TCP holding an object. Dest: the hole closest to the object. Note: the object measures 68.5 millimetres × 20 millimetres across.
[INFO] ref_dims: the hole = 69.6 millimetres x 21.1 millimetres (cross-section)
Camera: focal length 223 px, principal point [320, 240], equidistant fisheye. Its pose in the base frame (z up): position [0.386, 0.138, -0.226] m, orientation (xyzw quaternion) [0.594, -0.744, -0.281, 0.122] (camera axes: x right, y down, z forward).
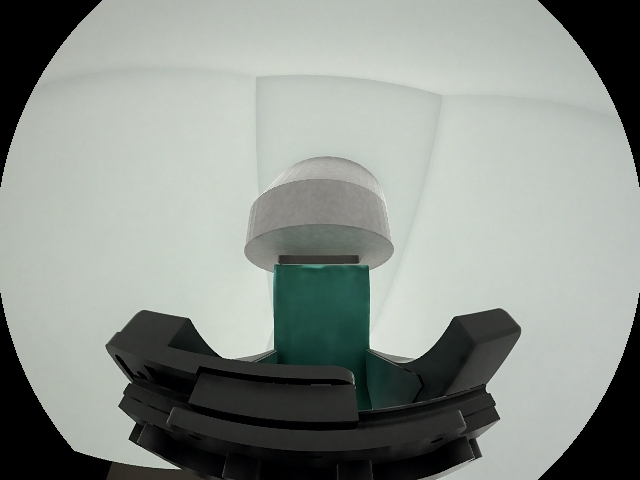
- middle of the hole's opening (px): [319, 259]
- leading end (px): [321, 268]
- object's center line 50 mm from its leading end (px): [321, 336]
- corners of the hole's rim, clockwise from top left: [274, 255], [364, 255], [358, 263], [278, 263]
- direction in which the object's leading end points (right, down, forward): [0.00, -0.92, 0.40]
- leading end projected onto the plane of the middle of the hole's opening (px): [321, 255]
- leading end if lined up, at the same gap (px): [319, 272]
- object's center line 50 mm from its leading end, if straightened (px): [322, 336]

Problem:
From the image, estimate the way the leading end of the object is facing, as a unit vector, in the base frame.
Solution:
[0.54, -0.01, -0.84]

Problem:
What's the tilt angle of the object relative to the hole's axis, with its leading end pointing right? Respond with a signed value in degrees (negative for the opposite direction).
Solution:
0.7

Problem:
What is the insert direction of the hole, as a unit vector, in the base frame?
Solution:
[0.53, 0.00, -0.85]

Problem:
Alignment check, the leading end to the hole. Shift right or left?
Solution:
left

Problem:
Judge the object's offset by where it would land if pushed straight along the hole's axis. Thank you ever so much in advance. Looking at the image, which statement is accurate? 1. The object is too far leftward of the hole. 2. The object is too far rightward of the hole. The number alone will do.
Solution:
2

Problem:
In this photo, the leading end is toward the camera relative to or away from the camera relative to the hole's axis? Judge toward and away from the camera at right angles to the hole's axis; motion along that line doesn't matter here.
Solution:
toward

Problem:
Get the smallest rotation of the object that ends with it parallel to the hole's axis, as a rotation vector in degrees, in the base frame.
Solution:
[1, 0, 0]
